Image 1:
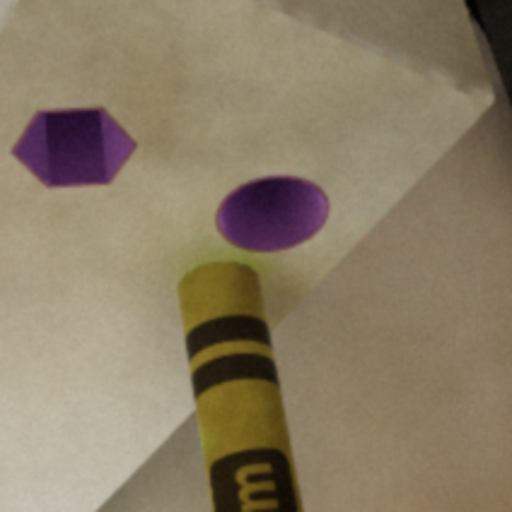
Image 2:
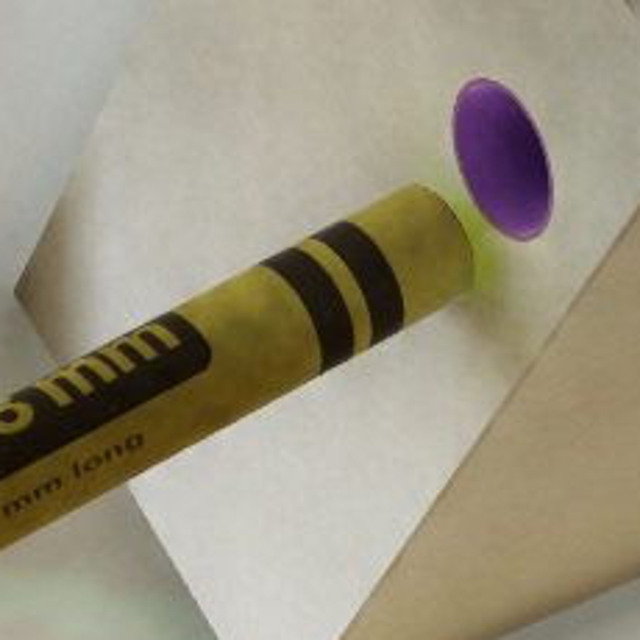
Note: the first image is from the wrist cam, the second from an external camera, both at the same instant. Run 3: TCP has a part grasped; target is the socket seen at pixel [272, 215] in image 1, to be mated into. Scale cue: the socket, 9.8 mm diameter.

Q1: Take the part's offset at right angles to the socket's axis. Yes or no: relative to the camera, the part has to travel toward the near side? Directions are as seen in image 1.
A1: Yes
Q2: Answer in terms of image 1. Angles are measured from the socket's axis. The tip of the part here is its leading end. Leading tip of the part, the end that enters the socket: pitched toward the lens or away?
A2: Toward the lens
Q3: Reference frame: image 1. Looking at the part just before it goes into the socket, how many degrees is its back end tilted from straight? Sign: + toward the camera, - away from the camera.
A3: -7°
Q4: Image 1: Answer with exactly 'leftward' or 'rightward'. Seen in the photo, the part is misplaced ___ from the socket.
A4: leftward
